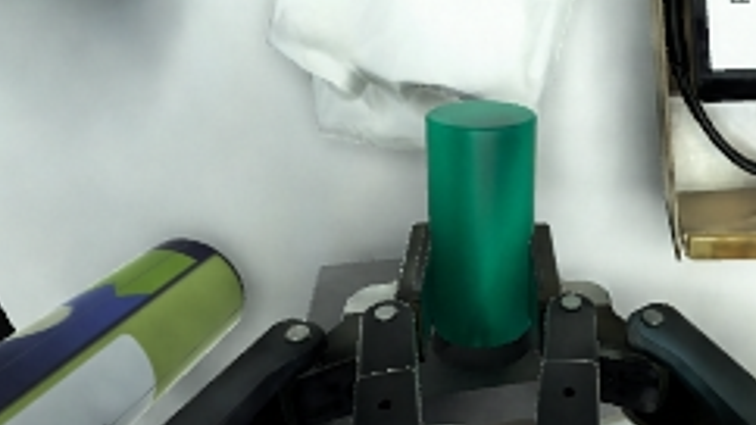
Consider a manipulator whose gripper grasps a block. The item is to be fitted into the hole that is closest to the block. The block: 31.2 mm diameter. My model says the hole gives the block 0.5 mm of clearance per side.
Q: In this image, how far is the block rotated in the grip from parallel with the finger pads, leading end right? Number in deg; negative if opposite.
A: -1

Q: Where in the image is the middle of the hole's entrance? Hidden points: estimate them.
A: (482, 337)

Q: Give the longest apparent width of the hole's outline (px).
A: 103 px

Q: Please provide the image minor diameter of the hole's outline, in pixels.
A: 63 px

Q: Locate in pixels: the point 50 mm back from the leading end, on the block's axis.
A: (481, 167)

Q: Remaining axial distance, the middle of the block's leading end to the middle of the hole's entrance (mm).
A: 7.0 mm

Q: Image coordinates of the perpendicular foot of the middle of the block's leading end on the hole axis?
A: (482, 318)

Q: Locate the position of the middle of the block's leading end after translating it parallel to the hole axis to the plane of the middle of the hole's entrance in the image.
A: (482, 337)

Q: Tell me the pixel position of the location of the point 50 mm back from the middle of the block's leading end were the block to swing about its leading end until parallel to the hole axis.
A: (480, 168)
